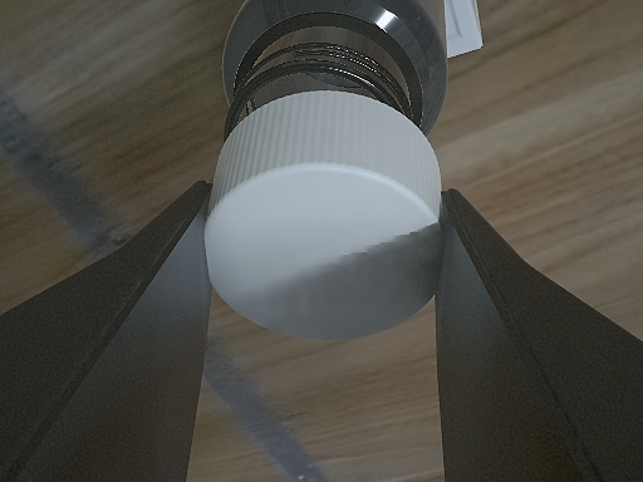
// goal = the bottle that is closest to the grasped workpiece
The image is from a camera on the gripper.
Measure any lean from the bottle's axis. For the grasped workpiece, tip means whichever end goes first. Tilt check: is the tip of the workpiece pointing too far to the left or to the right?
left
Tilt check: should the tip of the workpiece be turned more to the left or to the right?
right
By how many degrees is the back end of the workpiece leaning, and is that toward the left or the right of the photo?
5°, toward the right.
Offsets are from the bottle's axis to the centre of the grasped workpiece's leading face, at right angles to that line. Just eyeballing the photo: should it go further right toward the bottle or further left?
It should go further left.
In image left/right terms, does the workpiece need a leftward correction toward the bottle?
Yes
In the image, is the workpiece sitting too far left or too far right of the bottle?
Right
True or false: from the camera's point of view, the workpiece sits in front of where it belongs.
False
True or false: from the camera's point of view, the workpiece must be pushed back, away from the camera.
False
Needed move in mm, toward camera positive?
1 mm
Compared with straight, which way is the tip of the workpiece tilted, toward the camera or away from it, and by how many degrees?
Toward the camera, 6°
